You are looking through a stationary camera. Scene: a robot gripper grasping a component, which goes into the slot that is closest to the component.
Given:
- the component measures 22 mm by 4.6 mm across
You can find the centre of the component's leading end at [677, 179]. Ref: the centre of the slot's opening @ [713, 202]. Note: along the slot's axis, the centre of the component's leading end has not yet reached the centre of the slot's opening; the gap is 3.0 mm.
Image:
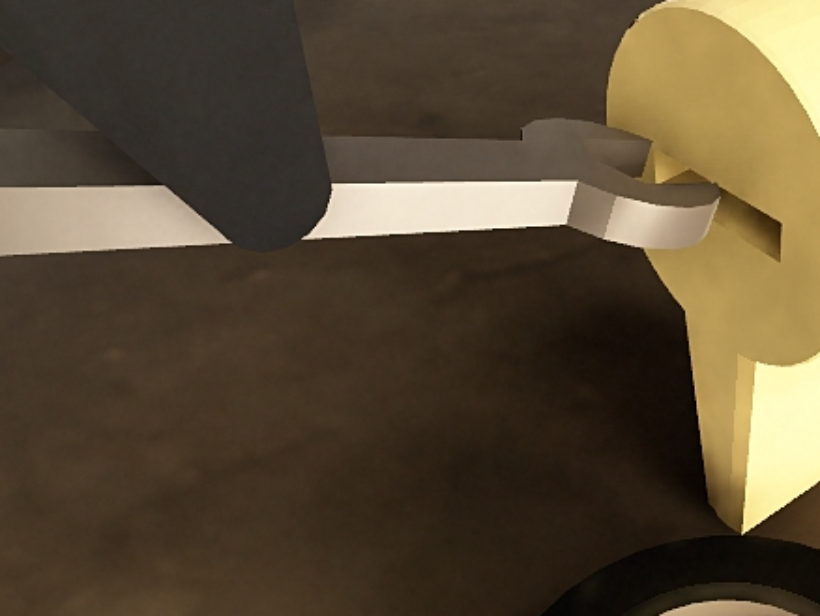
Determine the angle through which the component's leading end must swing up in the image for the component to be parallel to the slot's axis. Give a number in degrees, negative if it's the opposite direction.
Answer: 16

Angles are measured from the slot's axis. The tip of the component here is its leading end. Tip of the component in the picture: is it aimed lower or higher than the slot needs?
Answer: lower

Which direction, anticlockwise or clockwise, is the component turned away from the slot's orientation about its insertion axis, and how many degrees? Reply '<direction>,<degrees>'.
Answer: clockwise,5

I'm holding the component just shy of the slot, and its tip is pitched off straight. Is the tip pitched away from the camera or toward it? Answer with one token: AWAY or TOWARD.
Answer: AWAY

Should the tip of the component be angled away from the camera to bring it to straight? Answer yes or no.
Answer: no
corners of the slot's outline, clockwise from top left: [653, 147], [781, 223], [780, 263], [656, 185]
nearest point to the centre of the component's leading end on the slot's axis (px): [693, 212]
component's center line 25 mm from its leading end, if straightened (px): [490, 271]
